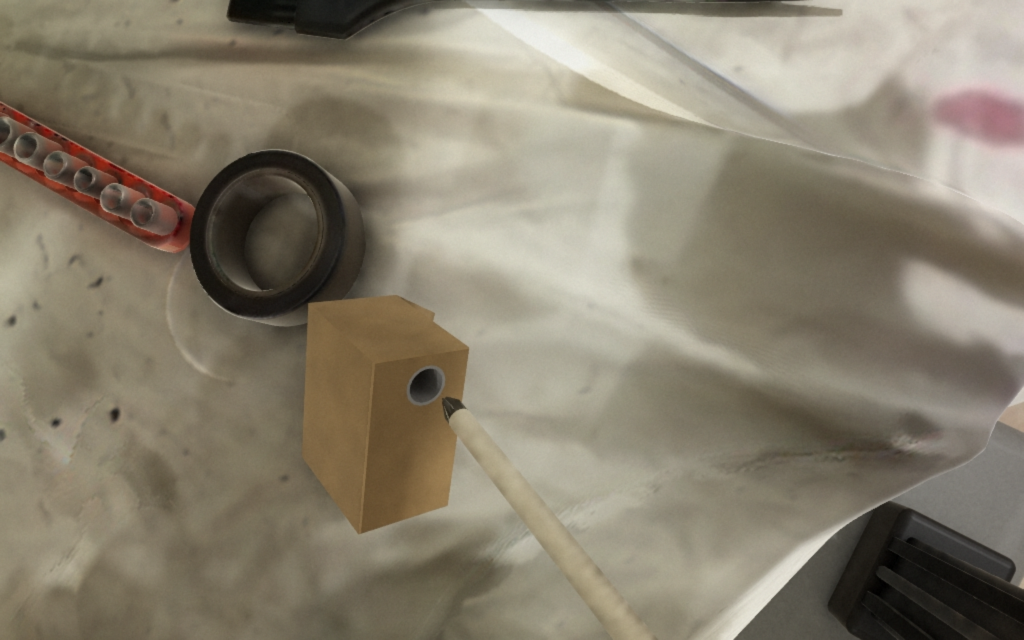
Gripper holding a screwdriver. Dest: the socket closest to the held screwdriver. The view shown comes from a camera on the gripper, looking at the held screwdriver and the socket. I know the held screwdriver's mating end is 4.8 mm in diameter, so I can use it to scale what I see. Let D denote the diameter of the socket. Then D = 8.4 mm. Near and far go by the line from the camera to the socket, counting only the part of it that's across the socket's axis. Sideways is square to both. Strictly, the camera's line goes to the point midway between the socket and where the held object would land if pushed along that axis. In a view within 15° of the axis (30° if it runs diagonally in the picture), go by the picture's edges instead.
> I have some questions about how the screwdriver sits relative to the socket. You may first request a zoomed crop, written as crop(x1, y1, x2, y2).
crop(300, 280, 510, 490)
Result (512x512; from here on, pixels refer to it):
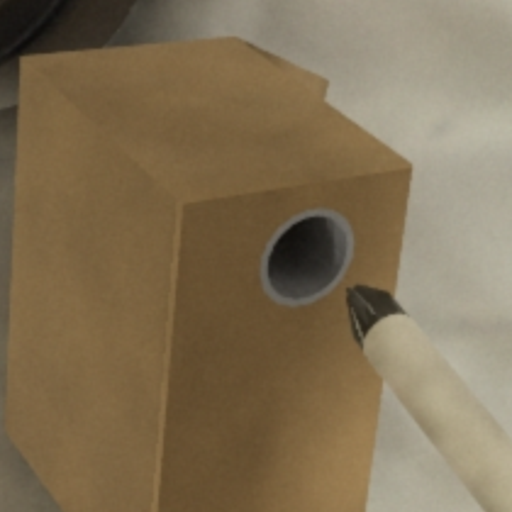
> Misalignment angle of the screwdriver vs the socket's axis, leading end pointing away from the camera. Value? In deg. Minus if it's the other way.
0
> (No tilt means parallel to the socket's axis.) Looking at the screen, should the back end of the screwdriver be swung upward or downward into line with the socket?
upward
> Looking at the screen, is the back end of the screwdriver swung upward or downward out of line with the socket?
downward
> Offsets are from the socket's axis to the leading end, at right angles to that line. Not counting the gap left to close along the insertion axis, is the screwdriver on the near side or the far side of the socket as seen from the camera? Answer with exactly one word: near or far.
near
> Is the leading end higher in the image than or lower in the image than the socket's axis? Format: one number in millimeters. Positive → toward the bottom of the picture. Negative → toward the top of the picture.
-0.3
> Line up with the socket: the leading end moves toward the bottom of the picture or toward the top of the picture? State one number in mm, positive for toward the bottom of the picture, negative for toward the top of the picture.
0.3
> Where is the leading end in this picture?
(352, 291)
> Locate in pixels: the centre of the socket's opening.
(308, 257)
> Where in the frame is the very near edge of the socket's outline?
(281, 234)
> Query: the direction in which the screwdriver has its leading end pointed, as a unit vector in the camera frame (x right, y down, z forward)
[-0.51, -0.46, 0.73]
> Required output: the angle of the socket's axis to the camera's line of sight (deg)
42°
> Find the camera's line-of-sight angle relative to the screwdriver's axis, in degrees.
44°
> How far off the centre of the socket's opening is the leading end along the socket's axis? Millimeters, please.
13.2 mm
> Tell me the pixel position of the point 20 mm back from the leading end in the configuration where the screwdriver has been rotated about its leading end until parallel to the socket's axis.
(493, 412)
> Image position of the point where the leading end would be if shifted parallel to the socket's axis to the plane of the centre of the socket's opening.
(274, 224)
